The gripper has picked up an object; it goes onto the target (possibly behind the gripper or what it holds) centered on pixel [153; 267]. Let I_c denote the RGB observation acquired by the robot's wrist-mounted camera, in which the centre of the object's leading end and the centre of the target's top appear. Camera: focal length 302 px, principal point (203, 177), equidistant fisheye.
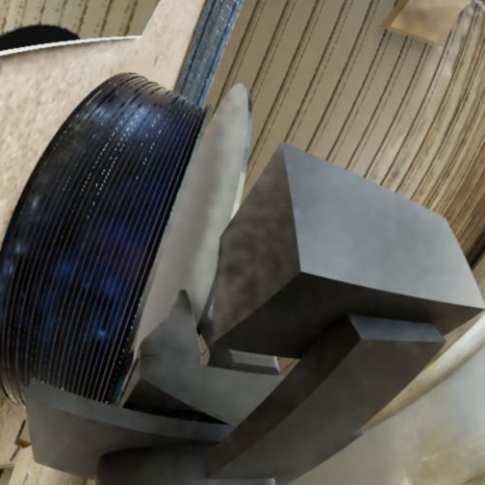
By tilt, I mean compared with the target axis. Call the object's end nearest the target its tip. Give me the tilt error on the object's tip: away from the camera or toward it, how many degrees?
Toward the camera, 3.7°
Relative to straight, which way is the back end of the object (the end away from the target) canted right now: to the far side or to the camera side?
Far side
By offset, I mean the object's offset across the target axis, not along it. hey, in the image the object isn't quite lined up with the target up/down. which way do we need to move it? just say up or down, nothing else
down
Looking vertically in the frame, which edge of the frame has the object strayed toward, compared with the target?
The top edge
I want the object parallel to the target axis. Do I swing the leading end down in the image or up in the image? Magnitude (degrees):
Up, 1.8°
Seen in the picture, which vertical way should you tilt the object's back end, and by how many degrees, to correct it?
Down, 1.8°
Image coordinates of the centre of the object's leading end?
(174, 248)
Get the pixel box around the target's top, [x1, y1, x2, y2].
[99, 103, 213, 435]
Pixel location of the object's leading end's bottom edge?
(129, 398)
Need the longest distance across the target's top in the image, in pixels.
351 px
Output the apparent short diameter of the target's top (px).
8 px
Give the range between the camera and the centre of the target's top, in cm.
28.4 cm
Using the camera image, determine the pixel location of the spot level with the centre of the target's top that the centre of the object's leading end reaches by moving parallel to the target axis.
(161, 244)
